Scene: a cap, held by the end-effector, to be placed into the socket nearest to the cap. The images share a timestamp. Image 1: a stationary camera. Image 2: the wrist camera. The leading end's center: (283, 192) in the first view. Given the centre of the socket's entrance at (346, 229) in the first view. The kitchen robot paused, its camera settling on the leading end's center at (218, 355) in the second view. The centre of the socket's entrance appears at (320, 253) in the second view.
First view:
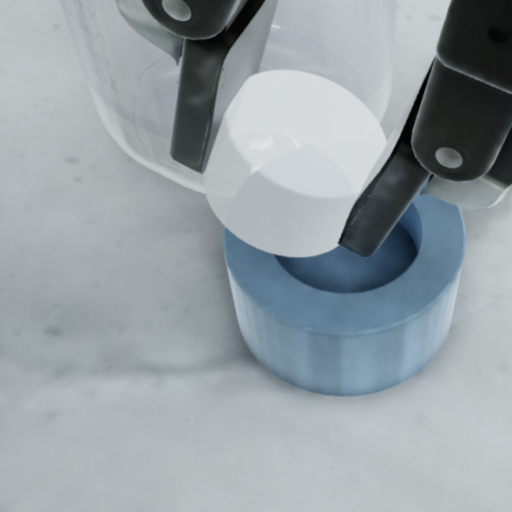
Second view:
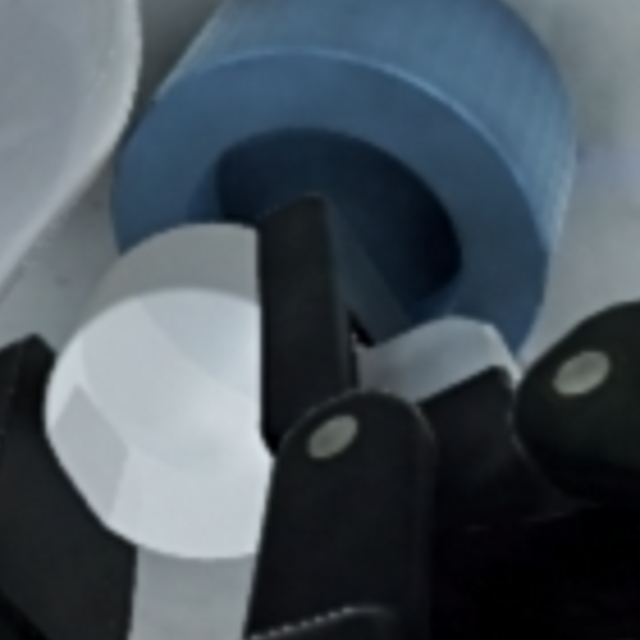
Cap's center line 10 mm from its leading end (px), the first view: (298, 158)
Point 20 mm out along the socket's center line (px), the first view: (346, 161)
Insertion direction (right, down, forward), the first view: [-0.09, 0.55, 0.83]
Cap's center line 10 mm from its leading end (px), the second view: (206, 395)
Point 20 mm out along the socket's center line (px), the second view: (266, 368)
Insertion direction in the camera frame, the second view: [0.35, -0.44, 0.83]
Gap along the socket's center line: 9.4 mm
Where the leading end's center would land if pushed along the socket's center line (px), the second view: (245, 304)
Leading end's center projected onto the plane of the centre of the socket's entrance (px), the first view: (286, 222)

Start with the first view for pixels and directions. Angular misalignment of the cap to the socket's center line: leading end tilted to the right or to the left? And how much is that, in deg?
19° left

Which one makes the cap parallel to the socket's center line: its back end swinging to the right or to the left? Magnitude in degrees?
19° left

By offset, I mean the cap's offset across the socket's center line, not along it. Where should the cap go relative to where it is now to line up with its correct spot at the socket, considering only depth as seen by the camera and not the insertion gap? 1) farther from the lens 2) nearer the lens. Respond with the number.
2

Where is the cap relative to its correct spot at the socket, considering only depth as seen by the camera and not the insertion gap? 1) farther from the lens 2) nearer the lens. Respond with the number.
1

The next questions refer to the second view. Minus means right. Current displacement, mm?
4.9 mm

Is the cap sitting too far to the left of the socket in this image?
Yes

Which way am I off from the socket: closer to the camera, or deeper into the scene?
Deeper into the scene.
